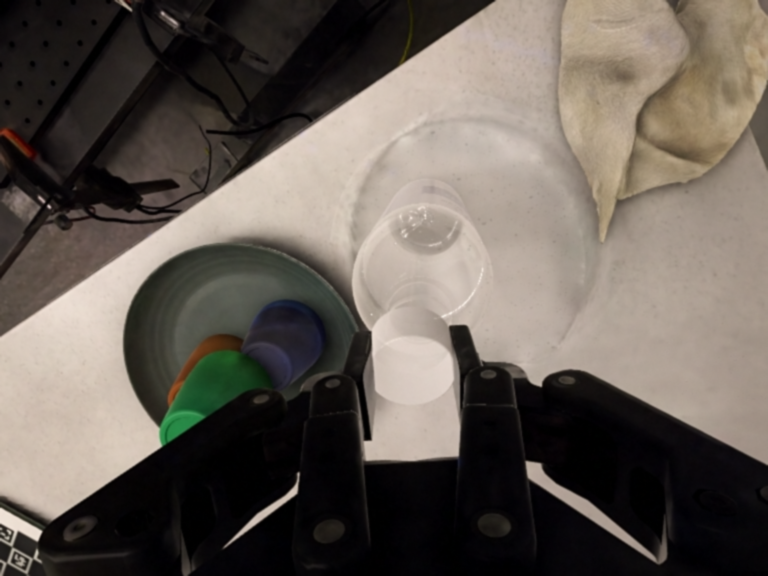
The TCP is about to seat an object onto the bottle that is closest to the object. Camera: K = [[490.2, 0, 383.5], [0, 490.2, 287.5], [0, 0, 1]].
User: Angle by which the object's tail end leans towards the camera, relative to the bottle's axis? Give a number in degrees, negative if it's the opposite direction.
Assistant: -12

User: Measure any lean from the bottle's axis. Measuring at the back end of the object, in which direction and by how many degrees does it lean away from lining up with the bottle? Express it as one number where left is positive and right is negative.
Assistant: -5°
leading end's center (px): [410, 341]
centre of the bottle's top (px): [419, 316]
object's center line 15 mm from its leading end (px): [411, 367]
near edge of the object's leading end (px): [414, 306]
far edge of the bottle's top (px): [416, 352]
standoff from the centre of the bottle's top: 26.9 mm
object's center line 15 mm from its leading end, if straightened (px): [408, 358]
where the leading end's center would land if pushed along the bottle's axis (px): [413, 315]
